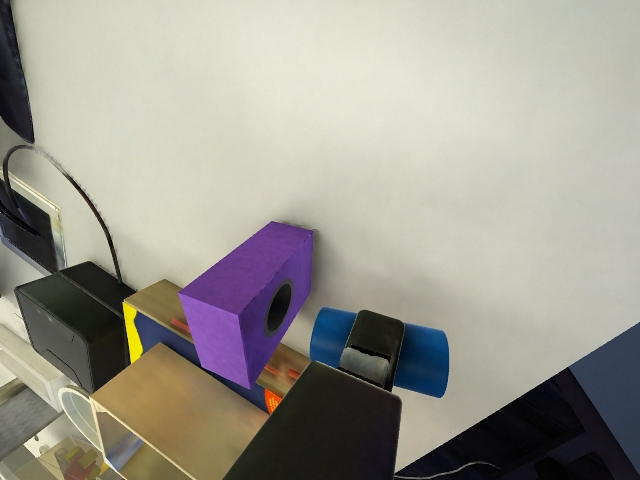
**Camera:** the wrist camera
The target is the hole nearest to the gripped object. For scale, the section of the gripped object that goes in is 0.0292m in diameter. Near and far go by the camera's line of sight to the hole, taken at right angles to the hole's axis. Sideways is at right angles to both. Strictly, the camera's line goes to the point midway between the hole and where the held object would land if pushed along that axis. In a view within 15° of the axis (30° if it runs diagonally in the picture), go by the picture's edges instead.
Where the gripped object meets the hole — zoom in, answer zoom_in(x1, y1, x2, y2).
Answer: zoom_in(180, 150, 510, 480)
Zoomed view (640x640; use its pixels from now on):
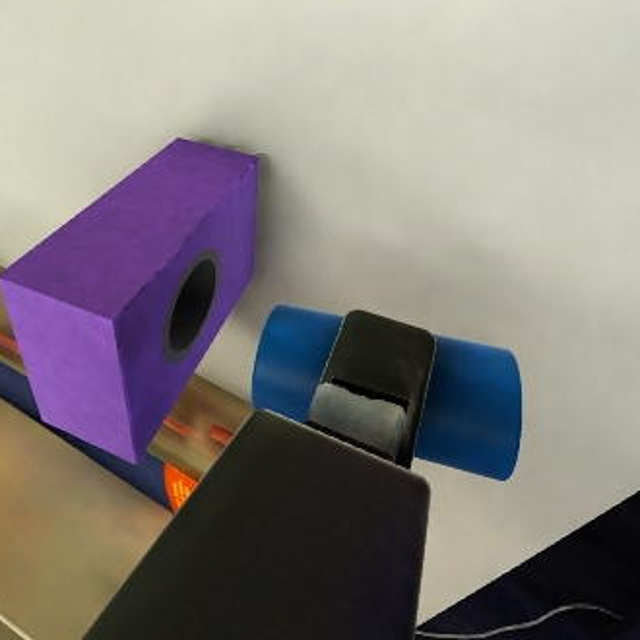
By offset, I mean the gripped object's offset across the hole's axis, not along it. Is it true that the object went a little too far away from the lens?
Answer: No
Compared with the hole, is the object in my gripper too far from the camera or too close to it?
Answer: It's too close to the camera.
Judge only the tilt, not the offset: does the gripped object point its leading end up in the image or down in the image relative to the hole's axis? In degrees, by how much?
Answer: Down, 6.1 degrees
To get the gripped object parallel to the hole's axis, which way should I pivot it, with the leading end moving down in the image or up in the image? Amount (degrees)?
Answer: Up, 6.1 degrees
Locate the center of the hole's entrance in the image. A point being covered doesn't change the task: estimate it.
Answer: (194, 304)
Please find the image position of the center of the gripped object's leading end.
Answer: (268, 356)
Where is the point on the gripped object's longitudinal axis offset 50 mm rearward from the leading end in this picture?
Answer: (462, 402)
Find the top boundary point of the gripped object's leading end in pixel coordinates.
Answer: (279, 302)
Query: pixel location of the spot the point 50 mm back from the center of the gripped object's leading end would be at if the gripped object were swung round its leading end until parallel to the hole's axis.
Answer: (457, 425)
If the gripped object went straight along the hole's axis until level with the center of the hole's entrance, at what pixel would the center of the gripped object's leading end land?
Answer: (164, 318)
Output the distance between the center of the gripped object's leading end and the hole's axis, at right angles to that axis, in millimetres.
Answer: 20.6 mm
